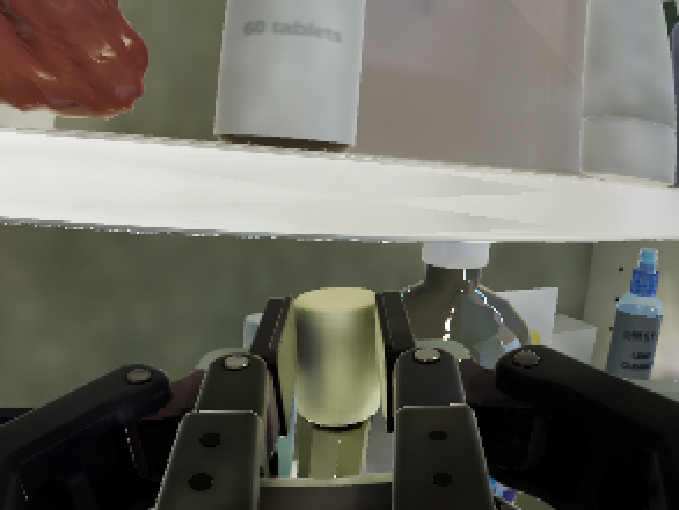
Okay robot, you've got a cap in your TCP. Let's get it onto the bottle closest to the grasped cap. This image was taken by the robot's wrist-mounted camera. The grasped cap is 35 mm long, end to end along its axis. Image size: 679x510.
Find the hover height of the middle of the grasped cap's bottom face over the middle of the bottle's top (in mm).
2.8 mm
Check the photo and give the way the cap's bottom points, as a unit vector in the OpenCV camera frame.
[0.04, 1.00, 0.04]
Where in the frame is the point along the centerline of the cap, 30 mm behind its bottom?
[334, 313]
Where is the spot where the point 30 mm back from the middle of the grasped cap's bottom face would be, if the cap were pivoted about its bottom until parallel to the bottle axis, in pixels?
[347, 313]
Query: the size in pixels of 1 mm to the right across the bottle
3.4
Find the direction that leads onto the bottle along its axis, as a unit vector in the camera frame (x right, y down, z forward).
[-0.08, 1.00, 0.01]
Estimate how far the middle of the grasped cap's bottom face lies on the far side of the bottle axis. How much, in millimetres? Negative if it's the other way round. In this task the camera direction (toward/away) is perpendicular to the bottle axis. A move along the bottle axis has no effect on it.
2.0
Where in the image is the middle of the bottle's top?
[336, 417]
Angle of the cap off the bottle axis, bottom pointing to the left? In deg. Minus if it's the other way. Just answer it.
-7
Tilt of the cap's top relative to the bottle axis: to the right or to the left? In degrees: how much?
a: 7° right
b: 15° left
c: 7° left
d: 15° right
c
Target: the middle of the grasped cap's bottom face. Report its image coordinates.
[338, 407]
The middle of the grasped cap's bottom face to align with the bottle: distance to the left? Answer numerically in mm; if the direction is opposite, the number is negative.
0.3
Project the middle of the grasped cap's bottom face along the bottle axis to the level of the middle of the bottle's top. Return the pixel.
[337, 415]
